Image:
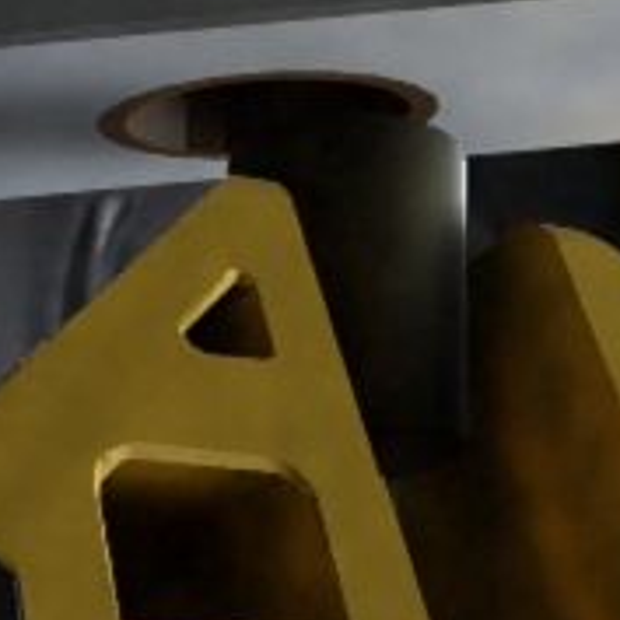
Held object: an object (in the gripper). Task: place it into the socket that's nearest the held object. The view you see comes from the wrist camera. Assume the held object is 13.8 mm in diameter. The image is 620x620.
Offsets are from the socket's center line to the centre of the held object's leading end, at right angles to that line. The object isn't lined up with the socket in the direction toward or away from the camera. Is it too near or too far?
Too far
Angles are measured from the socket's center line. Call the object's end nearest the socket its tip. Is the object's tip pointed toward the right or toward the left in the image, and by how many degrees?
Toward the right, 2°
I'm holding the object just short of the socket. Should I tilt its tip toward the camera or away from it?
Toward the camera.
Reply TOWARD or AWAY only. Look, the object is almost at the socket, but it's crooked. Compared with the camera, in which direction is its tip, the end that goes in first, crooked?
AWAY
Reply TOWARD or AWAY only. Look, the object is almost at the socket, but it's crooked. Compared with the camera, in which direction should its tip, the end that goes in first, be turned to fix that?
TOWARD
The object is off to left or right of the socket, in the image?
Right
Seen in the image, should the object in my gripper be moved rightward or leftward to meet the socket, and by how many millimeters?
Leftward, 4.3 mm
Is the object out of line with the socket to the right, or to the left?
right
